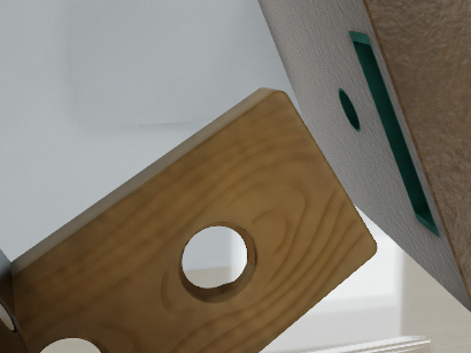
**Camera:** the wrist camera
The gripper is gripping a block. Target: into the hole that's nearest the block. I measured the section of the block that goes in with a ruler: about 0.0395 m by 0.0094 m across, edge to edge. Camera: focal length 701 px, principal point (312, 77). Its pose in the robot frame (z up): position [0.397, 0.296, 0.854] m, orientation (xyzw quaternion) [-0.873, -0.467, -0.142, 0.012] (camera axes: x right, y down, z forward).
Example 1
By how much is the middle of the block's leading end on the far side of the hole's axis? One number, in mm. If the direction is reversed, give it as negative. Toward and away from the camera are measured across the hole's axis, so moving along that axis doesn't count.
-3
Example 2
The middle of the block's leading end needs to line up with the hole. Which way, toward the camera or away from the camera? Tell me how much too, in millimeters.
away, 3 mm
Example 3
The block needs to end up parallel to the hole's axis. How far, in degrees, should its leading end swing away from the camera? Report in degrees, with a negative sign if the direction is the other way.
-5.1
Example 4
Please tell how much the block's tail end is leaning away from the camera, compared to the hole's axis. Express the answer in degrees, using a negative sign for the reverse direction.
-5.1
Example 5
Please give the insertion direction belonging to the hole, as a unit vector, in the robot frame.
[0.20, 0.98, 0.00]
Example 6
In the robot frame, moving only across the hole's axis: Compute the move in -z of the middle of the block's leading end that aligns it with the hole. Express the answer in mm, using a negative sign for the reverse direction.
3
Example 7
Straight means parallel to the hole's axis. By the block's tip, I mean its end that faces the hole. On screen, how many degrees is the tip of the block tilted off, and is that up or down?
12.3°, up
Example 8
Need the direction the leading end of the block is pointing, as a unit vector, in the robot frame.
[0.02, 0.99, -0.15]
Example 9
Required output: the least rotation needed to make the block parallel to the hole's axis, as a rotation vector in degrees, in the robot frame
[9, -2, -10]
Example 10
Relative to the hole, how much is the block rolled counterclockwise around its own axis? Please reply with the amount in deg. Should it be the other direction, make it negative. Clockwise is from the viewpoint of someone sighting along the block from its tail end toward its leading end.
-0.9
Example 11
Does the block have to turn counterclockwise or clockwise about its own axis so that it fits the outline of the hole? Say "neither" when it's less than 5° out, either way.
neither
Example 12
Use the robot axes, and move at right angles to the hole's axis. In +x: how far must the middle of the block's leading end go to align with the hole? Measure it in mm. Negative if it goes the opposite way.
1
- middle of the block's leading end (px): (324, 167)
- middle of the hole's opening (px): (394, 133)
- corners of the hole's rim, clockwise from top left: (352, 40), (370, 44), (435, 228), (414, 212)
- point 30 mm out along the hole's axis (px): (261, 195)
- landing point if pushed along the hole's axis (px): (398, 132)
